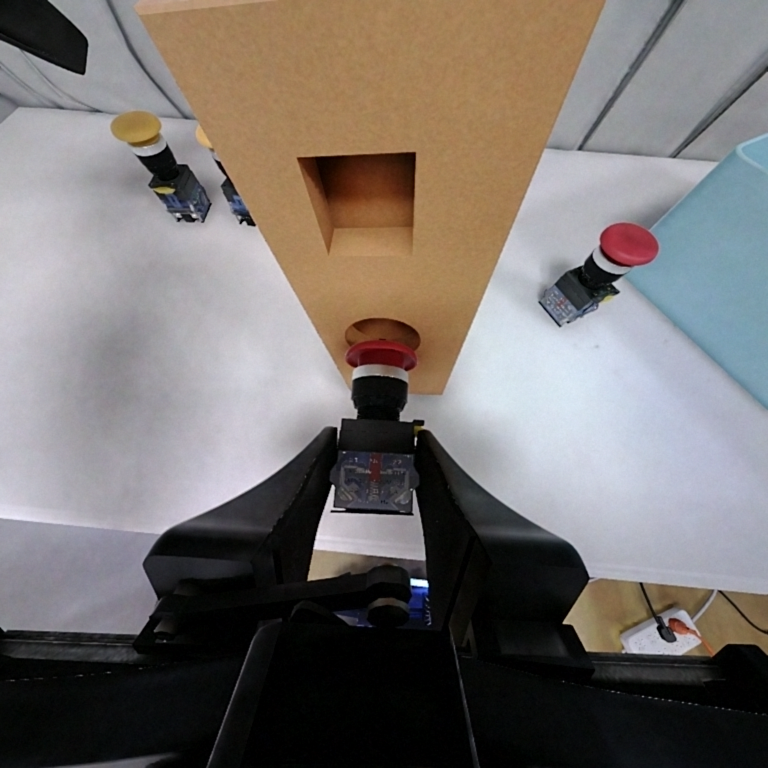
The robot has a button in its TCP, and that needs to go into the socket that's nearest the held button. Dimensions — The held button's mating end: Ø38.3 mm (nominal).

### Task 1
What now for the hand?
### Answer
Tilt the button's tail end 5.4° to the near side, pivoting on its leading end. Move the button 5.2 mm to the near side. Then slide it straight in.
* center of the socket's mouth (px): x=382, y=340
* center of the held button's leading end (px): x=381, y=352
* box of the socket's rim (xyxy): [344, 317, 420, 358]
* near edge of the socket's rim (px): x=384, y=317
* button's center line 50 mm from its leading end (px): x=376, y=448
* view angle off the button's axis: 67.0°
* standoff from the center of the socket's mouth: 3.9 mm
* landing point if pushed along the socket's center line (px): x=382, y=345
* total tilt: 5.6°
